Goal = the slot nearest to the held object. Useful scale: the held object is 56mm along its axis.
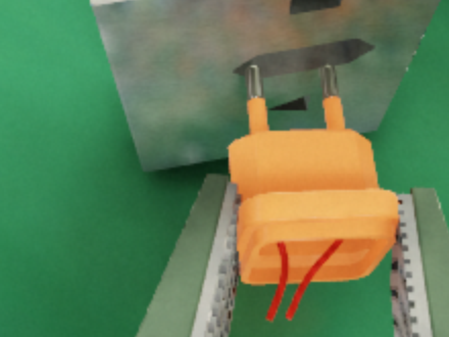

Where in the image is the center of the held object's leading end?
[289, 66]

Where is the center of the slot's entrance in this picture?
[304, 59]

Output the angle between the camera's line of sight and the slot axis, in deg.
69.5 degrees

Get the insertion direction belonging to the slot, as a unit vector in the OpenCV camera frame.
[-0.18, -0.89, 0.42]

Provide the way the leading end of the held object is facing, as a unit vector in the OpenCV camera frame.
[-0.08, -0.83, 0.55]

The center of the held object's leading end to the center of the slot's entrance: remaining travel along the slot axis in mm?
2 mm

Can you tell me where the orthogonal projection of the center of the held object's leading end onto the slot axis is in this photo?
[306, 68]

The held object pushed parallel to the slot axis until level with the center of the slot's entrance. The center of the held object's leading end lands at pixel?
[287, 57]

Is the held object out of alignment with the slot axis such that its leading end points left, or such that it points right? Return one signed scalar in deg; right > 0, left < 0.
4.6

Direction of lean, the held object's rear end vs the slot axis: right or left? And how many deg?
Left, 4.6 degrees

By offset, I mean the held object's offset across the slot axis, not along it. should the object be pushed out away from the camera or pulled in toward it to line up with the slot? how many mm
pushed out away from the camera, 4 mm

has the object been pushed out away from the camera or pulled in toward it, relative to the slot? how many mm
pulled in toward the camera, 4 mm

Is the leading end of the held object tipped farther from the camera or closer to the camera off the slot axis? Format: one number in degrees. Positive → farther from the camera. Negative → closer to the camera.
8.7

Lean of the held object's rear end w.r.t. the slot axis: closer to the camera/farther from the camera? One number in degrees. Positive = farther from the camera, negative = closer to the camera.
-8.7

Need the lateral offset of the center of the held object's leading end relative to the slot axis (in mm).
5 mm
